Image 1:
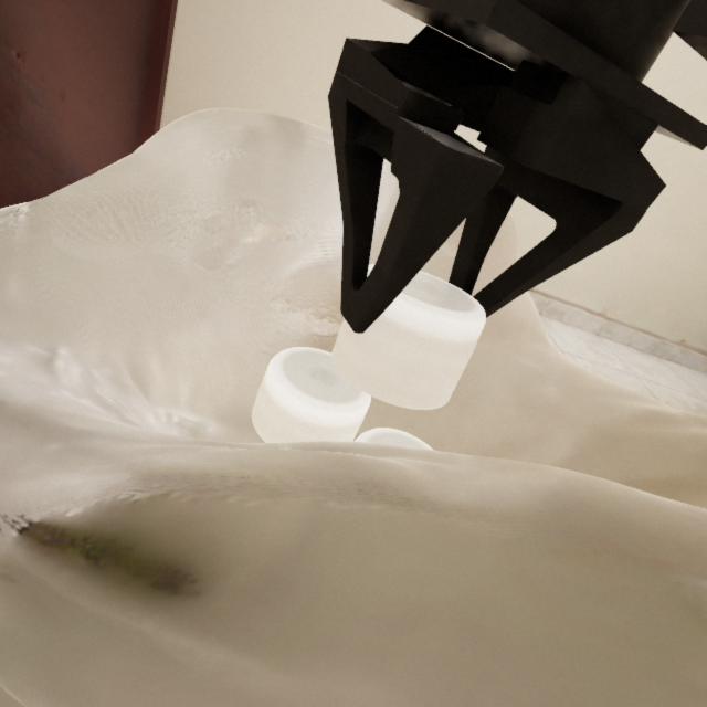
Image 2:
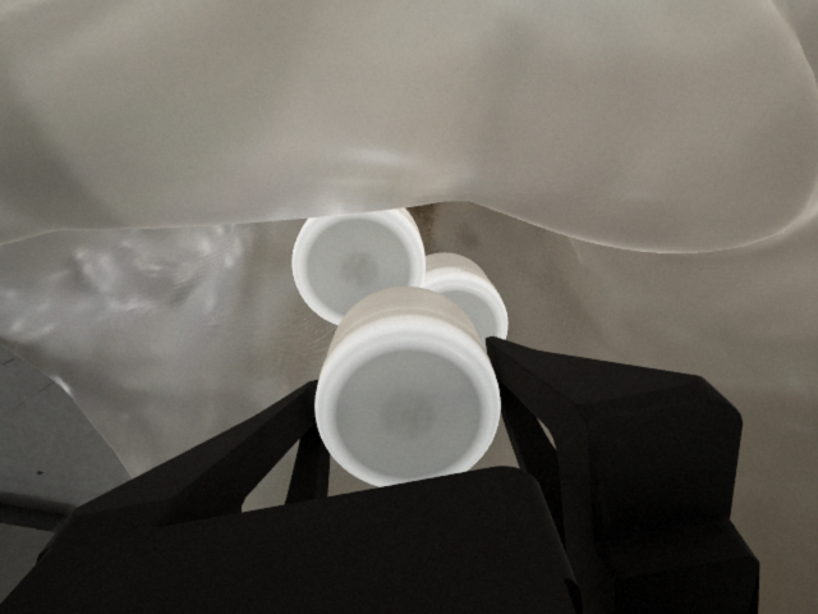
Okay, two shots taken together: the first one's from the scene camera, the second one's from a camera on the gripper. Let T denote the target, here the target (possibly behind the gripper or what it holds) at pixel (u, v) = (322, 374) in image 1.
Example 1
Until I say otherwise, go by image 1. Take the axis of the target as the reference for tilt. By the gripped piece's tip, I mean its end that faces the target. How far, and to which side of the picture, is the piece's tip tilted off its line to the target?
2.9° to the right

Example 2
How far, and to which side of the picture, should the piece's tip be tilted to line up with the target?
2.9° to the left

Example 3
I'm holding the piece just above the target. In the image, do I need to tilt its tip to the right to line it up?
No

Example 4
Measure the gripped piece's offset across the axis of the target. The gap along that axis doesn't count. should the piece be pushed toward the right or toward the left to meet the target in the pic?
toward the left

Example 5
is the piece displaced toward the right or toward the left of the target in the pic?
toward the right

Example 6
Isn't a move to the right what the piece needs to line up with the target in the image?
No

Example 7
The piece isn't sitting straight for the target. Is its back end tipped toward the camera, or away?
Away

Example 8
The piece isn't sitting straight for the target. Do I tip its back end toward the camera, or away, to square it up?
Toward

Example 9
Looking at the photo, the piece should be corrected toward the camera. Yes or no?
No

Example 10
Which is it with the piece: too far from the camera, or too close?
Too close to the camera, 14 mm.
